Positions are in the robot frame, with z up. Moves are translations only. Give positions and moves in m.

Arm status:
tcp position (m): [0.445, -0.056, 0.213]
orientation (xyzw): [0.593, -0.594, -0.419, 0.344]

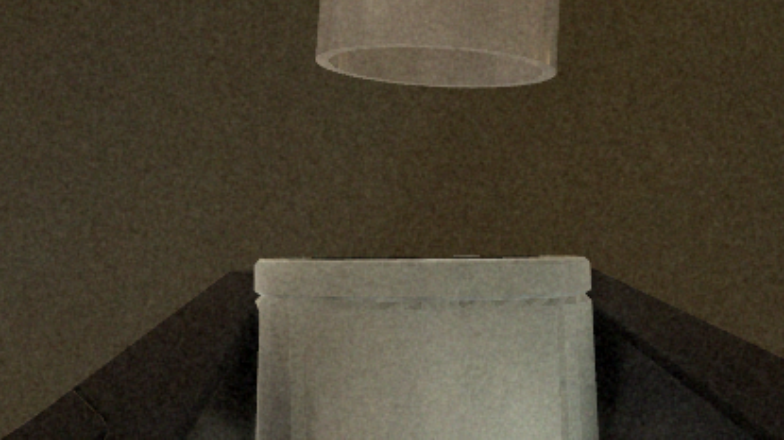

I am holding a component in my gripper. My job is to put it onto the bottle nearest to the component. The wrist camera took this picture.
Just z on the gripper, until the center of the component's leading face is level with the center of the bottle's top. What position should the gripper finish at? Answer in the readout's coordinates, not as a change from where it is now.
[0.445, -0.056, 0.194]
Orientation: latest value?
[0.593, -0.594, -0.419, 0.344]
